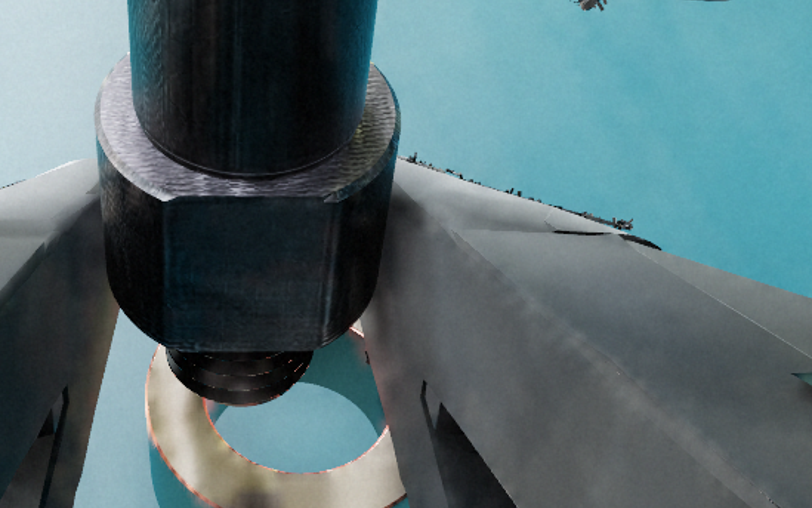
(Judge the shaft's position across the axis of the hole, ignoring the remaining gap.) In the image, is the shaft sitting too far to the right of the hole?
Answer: No
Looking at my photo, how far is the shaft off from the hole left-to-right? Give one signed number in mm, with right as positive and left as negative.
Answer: -5.2 mm
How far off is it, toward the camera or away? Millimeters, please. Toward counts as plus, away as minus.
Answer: -1.5 mm
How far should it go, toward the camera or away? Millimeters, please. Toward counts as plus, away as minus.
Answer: +1.5 mm
